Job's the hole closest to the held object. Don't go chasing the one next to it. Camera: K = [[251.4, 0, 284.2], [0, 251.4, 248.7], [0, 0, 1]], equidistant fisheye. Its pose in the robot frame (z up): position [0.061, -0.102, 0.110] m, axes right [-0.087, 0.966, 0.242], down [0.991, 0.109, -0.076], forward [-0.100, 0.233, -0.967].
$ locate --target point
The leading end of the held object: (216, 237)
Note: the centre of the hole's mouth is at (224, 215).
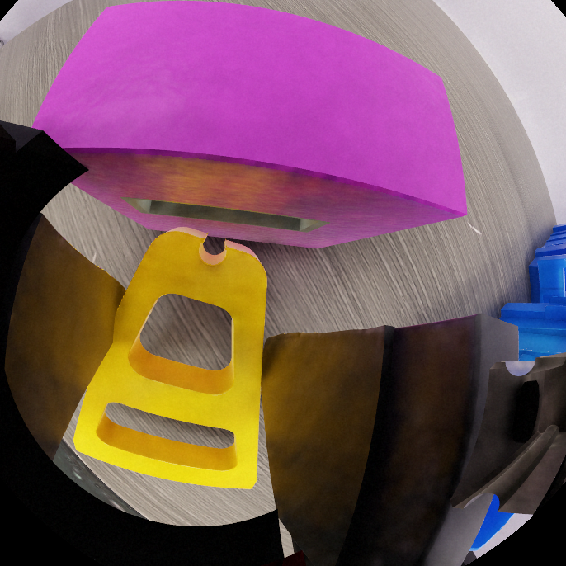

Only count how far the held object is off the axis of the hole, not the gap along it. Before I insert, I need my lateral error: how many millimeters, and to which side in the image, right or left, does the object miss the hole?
2 mm, left
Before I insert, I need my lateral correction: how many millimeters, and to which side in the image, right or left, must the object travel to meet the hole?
2 mm, right
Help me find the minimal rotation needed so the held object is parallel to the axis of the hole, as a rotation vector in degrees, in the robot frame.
[0, -13, 12]
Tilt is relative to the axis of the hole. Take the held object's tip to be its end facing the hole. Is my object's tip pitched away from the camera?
No.
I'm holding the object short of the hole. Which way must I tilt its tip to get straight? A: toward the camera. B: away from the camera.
B
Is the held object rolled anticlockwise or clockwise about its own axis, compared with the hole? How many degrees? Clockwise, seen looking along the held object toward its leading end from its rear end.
3° clockwise
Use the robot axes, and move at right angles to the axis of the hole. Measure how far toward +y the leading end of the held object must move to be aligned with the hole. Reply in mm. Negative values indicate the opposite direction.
2
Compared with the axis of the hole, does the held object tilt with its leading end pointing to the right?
yes
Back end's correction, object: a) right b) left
a
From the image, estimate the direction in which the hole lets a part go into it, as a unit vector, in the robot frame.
[-1.00, 0.00, 0.00]
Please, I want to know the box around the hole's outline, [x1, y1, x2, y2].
[131, 198, 319, 230]
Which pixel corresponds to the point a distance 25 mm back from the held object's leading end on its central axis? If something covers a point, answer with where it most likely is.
(194, 310)
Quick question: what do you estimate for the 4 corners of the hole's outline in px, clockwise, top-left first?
(131, 198), (319, 221), (299, 230), (149, 213)
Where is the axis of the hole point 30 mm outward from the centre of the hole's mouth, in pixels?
(214, 313)
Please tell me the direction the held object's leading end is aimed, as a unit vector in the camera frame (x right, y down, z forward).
[0.34, -0.94, -0.08]
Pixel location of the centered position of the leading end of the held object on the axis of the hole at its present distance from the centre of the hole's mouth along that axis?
(221, 238)
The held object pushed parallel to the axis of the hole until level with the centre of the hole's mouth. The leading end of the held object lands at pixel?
(219, 214)
